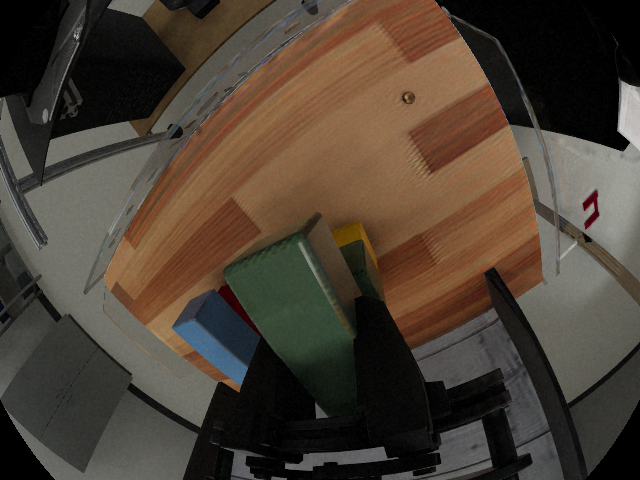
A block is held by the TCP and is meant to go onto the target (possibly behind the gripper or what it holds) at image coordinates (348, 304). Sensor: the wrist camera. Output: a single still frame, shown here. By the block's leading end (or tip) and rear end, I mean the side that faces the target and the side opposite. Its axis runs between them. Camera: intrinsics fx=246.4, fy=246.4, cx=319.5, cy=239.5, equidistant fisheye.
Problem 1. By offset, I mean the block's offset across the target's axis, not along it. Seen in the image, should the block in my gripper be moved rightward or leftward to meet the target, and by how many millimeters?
Rightward, 6 mm

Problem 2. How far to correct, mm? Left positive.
-6 mm

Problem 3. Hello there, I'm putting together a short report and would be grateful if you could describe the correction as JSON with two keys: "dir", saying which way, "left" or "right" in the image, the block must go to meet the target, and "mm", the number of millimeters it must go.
{"dir": "right", "mm": 6}

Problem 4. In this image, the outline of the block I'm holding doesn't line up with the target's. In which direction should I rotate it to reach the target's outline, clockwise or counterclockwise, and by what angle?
Counterclockwise, 3°.

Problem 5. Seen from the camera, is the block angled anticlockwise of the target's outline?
No

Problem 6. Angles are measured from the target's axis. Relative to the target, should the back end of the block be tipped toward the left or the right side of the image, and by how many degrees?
Toward the right side, 5 degrees

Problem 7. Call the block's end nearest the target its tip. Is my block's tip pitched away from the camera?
Yes.
